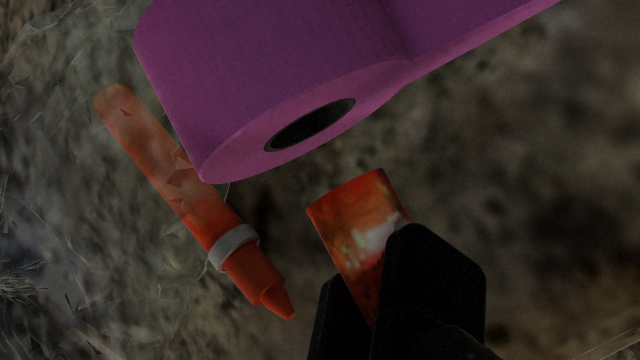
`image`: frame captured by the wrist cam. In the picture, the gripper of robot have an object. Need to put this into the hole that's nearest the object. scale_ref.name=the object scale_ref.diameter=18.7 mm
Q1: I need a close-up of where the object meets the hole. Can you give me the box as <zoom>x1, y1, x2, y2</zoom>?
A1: <zoom>190, 0, 420, 230</zoom>
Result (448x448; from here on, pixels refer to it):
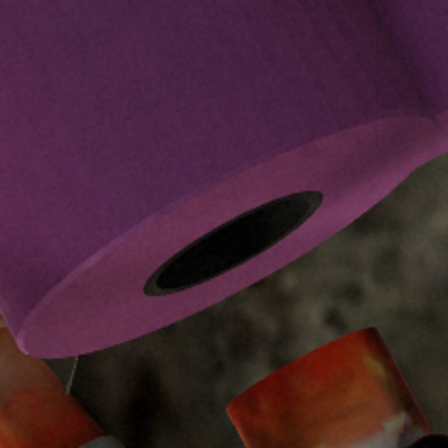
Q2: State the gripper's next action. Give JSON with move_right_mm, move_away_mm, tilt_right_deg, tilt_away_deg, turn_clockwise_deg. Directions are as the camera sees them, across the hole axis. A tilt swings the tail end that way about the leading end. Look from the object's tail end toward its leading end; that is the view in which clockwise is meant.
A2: {"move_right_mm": 0.0, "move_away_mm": 2.5, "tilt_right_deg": 0, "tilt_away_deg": 0, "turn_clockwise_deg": 0}
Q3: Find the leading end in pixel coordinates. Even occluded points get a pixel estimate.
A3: (301, 369)
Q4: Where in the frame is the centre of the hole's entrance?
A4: (233, 245)
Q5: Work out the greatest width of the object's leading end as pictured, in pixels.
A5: 172
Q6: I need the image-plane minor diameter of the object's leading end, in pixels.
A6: 21
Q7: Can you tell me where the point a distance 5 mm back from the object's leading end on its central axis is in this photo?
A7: (323, 409)
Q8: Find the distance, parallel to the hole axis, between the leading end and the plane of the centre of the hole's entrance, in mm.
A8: 16.4 mm
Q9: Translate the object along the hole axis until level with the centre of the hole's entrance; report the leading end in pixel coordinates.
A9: (231, 240)
